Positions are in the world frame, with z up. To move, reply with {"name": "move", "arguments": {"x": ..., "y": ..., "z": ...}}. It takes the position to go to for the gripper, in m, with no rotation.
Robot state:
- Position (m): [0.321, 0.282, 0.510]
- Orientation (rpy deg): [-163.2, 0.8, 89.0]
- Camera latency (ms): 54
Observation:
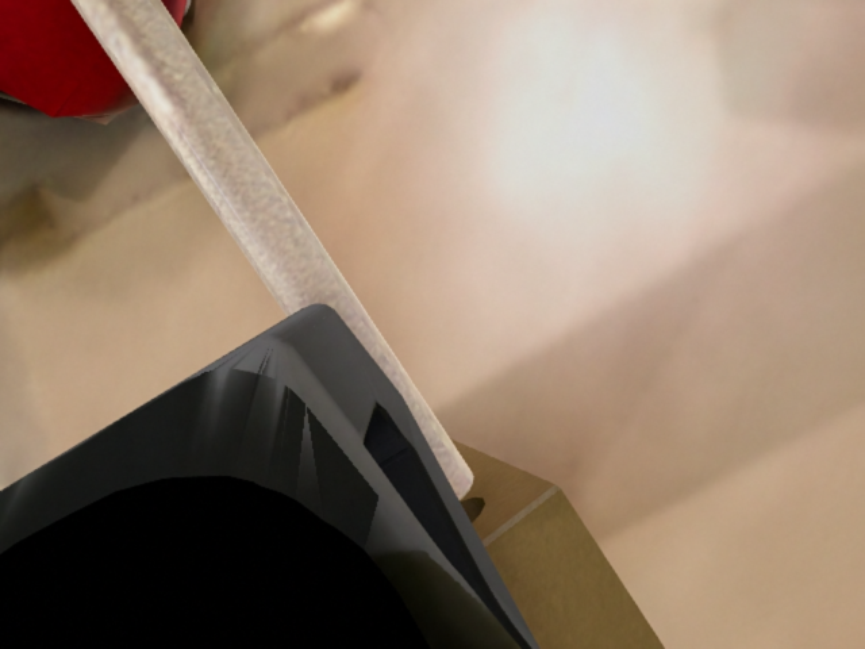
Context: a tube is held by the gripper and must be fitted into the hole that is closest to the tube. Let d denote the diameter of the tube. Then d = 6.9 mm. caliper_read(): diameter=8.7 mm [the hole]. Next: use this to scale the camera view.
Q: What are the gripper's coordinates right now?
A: [0.321, 0.282, 0.510]
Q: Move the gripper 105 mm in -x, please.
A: {"name": "move", "arguments": {"x": 0.216, "y": 0.282, "z": 0.510}}
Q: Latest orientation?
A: [-163.2, 0.8, 89.0]
